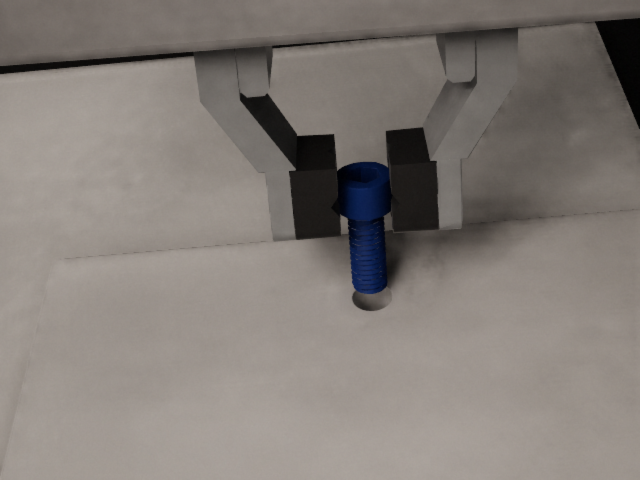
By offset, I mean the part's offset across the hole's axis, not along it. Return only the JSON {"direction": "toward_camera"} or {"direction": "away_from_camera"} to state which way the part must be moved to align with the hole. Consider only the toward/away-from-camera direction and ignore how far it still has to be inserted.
{"direction": "toward_camera"}

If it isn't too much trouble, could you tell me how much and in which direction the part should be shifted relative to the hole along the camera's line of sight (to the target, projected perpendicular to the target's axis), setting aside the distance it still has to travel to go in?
3 mm toward the camera

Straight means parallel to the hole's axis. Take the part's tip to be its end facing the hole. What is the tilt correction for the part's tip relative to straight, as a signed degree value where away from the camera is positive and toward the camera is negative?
+9°

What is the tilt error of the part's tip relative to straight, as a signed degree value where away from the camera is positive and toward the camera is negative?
-9°

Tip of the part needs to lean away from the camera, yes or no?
Yes
